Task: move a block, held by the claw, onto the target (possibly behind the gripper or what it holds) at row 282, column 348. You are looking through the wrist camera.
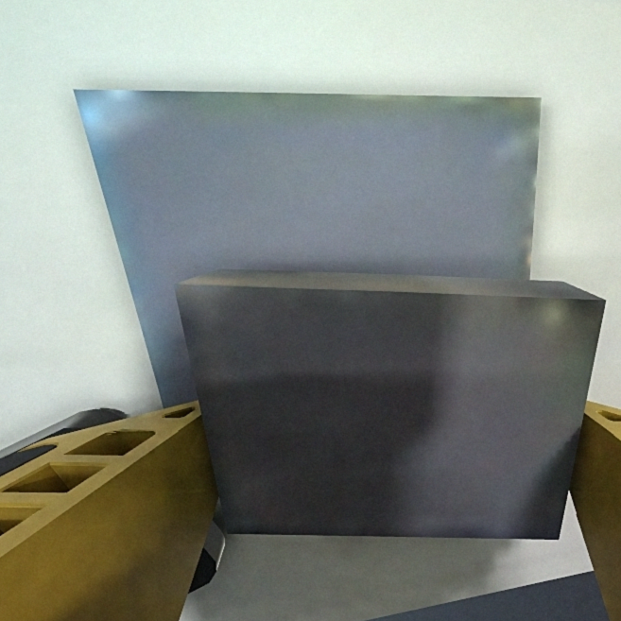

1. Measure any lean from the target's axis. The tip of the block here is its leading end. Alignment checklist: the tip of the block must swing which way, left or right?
left

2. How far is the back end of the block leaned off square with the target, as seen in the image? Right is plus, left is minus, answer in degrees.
-11.0°

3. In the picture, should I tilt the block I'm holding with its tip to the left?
Yes

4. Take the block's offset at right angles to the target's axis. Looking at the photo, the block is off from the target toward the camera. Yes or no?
No

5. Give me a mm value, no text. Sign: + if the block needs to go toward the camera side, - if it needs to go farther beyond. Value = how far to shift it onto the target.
31.5

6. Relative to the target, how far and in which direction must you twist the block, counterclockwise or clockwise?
Twist it 3.5° counterclockwise.
